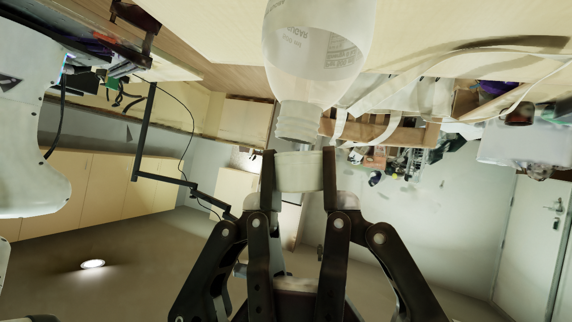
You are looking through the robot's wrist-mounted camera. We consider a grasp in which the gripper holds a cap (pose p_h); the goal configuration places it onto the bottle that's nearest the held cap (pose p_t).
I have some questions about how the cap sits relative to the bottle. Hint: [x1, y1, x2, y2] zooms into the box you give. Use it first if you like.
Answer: [250, 110, 350, 210]
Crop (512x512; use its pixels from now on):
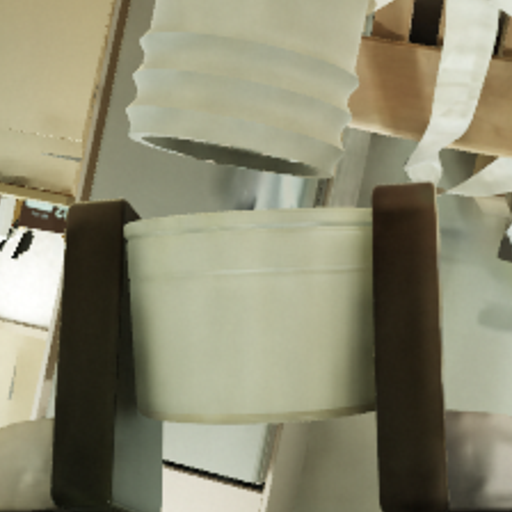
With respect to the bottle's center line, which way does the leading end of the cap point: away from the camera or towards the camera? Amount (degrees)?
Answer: 1° away
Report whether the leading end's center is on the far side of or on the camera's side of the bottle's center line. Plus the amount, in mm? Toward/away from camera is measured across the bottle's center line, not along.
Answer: Can't tell exactly from this view: somewhere between 4.0 mm to the camera's side and 8.0 mm to the far side. I'd look again from closer, or from another side.
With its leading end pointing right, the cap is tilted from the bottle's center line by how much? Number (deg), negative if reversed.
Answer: -14
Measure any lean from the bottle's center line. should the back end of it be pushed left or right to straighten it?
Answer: left
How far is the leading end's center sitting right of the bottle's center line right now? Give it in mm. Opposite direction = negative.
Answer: 4.4
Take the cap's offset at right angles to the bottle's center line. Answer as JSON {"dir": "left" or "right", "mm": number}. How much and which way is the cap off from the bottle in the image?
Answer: {"dir": "right", "mm": 4.4}
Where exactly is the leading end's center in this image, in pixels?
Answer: (254, 218)
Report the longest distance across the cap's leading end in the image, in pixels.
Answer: 265
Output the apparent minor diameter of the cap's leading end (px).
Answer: 17
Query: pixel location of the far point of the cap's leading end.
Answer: (251, 226)
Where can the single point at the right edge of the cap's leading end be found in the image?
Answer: (385, 212)
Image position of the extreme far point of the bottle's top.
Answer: (229, 166)
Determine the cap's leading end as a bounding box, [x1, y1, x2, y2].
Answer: [122, 207, 387, 228]
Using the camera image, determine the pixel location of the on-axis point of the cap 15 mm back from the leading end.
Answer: (260, 341)
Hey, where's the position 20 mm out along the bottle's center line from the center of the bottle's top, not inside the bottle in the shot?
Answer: (196, 319)
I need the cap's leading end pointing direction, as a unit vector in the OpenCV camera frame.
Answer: [-0.05, -1.00, 0.03]
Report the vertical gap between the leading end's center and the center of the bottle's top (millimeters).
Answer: 6.6
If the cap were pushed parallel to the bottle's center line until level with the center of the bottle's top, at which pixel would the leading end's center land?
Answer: (265, 165)
